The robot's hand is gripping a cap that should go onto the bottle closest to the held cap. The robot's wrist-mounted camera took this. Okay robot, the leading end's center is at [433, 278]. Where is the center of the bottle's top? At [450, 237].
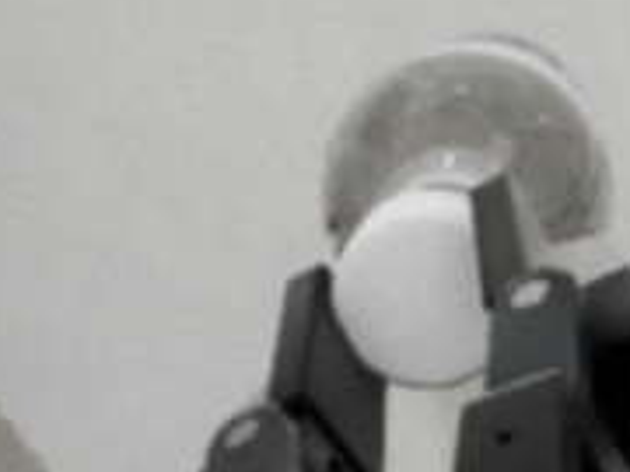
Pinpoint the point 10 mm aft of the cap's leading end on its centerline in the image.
[427, 294]

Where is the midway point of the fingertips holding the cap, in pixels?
[427, 272]

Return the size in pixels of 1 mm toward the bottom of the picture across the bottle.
5.2

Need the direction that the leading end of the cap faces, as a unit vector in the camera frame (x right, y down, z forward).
[0.05, -0.24, 0.97]

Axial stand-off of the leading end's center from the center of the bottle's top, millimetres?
Hard to tell from nearly end-on: roughly 16 to 38 mm. A look from the side would help.

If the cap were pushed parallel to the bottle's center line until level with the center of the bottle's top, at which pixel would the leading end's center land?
[446, 246]

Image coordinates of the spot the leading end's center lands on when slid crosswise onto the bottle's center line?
[438, 268]

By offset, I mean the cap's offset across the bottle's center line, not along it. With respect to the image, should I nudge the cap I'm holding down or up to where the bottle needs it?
up

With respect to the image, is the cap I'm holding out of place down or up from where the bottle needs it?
down

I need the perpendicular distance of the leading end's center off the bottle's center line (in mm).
2 mm

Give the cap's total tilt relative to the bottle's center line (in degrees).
0.4°
